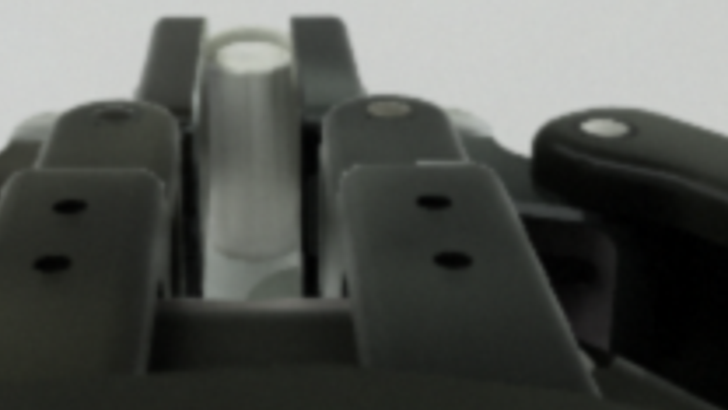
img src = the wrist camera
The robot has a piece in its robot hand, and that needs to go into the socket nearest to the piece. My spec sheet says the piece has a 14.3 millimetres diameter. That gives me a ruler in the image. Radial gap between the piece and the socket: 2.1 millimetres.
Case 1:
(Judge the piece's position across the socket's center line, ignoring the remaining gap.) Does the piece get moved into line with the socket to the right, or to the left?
right

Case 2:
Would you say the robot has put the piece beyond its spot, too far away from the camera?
Yes

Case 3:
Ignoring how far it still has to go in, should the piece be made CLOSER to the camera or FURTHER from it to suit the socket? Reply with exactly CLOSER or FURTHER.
CLOSER

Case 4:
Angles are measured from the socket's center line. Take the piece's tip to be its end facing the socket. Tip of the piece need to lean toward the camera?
No
